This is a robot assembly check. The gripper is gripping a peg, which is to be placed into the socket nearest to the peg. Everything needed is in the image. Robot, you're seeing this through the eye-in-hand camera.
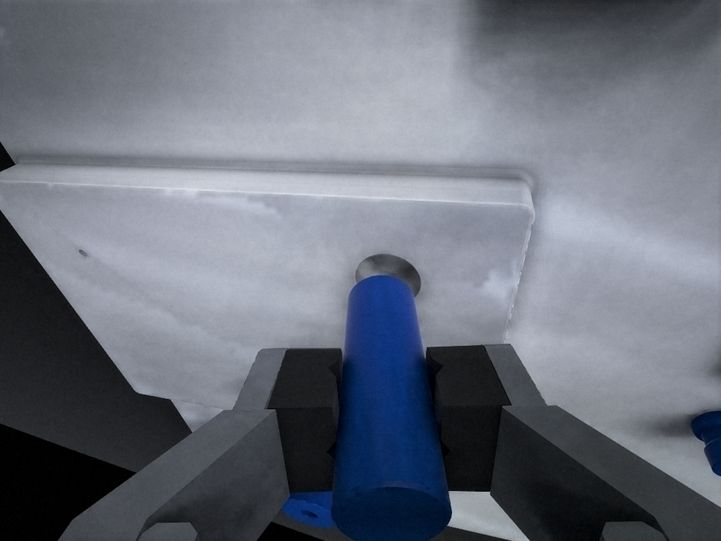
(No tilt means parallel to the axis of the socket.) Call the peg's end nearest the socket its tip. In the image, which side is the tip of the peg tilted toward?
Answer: Left

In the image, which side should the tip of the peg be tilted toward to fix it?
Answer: Right

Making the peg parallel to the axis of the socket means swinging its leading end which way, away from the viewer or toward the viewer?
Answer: toward

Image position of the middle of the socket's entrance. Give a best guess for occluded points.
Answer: (387, 281)

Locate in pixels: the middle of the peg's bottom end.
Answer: (380, 302)

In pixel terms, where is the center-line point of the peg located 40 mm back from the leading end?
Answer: (388, 456)

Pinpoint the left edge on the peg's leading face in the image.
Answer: (348, 296)

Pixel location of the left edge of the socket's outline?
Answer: (355, 272)

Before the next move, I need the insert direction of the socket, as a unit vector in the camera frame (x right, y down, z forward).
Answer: [0.23, -0.62, 0.75]

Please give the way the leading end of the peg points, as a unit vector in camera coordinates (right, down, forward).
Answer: [0.02, -0.51, 0.86]

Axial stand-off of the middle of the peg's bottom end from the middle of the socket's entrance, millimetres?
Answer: 7.9 mm

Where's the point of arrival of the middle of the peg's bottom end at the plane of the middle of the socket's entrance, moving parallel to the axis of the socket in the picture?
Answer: (386, 281)

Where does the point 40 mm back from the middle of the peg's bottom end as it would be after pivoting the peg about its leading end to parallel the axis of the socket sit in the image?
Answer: (334, 469)

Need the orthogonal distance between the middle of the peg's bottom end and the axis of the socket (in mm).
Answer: 0.1 mm
